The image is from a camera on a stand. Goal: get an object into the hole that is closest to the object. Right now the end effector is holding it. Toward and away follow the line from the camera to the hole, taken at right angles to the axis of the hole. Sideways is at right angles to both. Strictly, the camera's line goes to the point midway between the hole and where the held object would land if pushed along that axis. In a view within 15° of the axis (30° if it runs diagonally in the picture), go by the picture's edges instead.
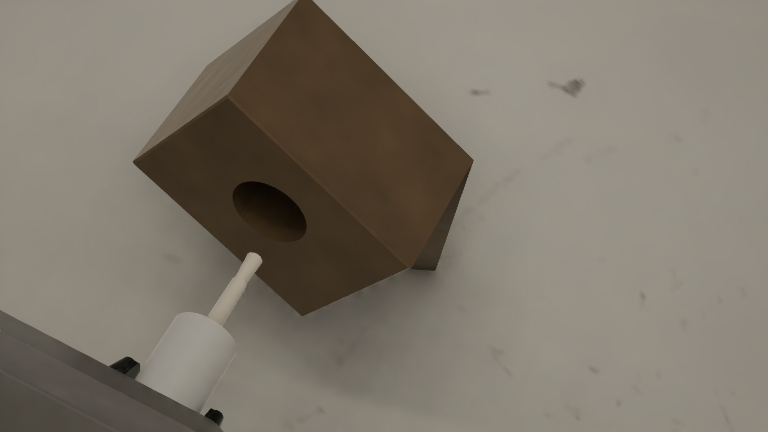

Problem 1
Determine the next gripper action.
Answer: Shift the object 0.31 cm left and 0.39 cm farther from the camera. Then slide it straight in.
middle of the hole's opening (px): x=269, y=212
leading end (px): x=257, y=254
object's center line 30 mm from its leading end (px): x=194, y=353
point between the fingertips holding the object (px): x=175, y=378
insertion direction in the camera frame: [0.42, -0.69, 0.59]

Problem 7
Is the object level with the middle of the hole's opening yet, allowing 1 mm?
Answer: no
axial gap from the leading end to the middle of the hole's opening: 1.43 cm
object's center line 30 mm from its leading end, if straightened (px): x=192, y=352
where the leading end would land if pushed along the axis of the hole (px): x=285, y=211
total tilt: 1°
